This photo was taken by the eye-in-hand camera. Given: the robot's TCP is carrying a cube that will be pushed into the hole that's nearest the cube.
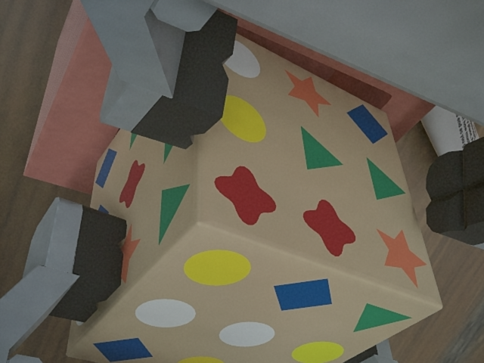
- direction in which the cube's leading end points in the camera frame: [-0.04, -0.76, 0.64]
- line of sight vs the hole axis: 45°

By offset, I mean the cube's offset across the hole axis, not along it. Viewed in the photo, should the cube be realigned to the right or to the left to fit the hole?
Right

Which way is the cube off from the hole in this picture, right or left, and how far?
Left, 0.8 mm
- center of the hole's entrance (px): x=239, y=131

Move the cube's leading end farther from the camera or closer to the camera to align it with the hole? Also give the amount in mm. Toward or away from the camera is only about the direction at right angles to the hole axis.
0.4 mm closer

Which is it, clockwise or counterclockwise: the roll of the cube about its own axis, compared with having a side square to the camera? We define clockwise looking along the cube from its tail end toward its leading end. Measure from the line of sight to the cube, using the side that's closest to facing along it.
clockwise

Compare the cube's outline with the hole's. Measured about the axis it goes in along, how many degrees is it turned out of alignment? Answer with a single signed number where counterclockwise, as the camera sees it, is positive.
-4 degrees
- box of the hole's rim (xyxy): [99, 2, 394, 217]
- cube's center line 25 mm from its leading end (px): x=240, y=212
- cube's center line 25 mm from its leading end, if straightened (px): x=240, y=212
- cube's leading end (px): x=237, y=137
